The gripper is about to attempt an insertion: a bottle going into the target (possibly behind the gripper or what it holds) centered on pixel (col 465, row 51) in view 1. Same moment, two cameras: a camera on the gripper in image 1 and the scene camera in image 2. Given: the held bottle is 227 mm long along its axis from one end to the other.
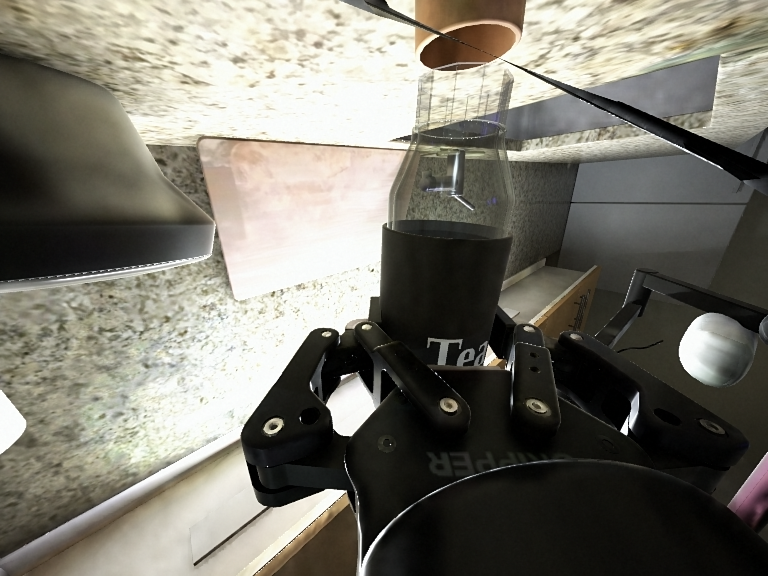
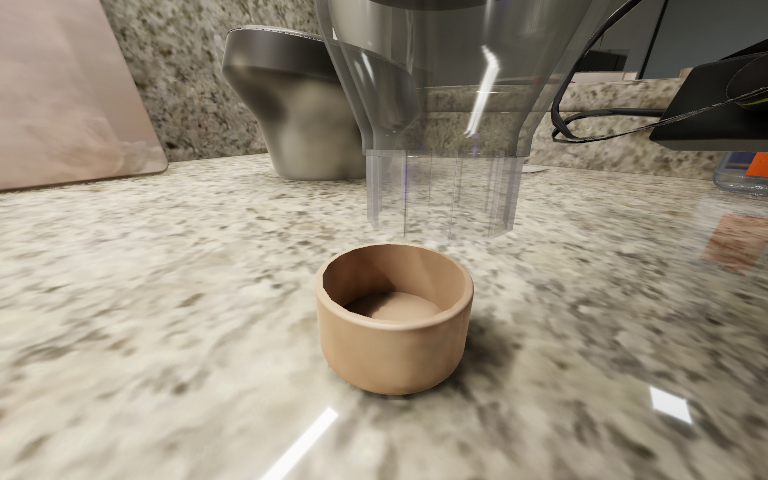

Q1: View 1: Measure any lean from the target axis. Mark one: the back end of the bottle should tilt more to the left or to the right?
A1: right
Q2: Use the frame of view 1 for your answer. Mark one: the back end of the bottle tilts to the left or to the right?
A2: left
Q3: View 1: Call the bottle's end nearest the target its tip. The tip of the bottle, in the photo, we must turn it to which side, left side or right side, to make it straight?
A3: left
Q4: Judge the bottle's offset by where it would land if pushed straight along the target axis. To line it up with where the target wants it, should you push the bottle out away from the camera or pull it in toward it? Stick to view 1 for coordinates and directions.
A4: Push out
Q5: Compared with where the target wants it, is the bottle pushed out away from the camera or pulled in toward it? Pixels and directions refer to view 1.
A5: Pulled in
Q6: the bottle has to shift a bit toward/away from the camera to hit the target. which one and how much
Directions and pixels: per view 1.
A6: away, 13 mm
